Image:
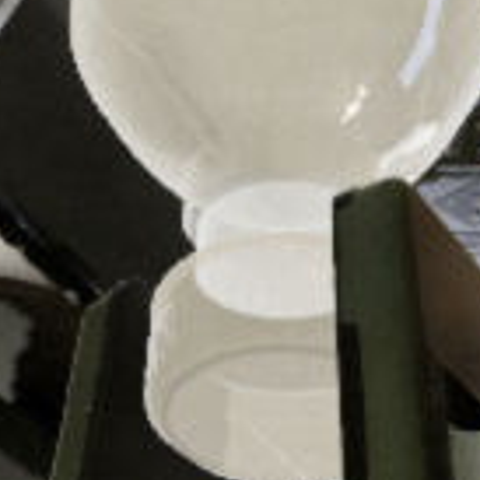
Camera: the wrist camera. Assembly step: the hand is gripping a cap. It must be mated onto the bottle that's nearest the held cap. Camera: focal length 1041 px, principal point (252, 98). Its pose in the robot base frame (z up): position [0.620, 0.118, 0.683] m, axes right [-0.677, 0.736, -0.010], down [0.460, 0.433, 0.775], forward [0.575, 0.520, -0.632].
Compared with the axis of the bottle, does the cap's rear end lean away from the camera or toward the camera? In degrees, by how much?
toward, 9°
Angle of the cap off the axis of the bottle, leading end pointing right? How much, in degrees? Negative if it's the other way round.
1
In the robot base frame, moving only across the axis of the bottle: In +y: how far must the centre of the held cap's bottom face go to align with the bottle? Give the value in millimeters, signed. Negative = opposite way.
10
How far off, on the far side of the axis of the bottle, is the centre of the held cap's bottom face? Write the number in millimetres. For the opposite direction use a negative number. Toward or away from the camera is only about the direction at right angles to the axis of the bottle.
-14
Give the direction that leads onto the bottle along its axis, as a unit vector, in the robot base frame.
[0.00, 0.00, -1.00]
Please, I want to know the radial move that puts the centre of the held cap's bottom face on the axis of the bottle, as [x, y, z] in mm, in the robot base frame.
[10.3, 9.8, 0.0]
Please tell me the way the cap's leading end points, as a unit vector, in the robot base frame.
[0.10, 0.13, -0.99]
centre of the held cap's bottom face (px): (288, 320)
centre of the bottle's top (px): (285, 276)
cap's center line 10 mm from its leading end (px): (286, 407)
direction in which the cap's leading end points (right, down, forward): [0.04, -0.66, 0.75]
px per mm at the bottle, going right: 8.3
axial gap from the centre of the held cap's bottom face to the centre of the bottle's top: 13 mm
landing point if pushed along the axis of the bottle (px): (286, 212)
